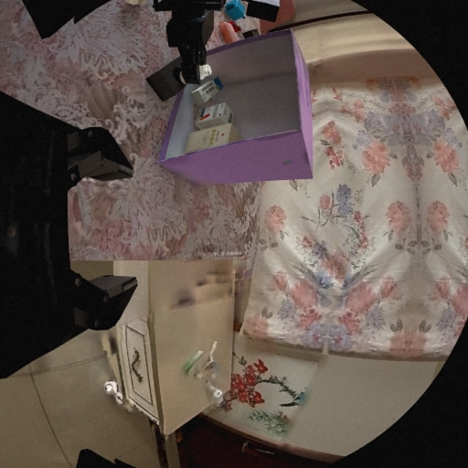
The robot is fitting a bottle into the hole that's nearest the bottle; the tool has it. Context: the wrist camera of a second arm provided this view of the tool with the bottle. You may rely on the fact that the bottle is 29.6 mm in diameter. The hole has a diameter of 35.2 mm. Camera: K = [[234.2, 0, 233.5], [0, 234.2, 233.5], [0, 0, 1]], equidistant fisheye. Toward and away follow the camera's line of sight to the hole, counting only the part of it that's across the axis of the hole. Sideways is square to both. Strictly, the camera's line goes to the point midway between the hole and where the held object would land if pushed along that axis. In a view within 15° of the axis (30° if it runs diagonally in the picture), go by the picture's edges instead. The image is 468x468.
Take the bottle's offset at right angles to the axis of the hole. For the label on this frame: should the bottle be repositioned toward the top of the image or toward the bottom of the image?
Top
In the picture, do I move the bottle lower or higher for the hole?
Move it higher in the picture.
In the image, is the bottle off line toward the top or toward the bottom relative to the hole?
Toward the bottom
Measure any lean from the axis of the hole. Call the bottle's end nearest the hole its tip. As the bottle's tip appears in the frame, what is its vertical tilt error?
Tip tilted up
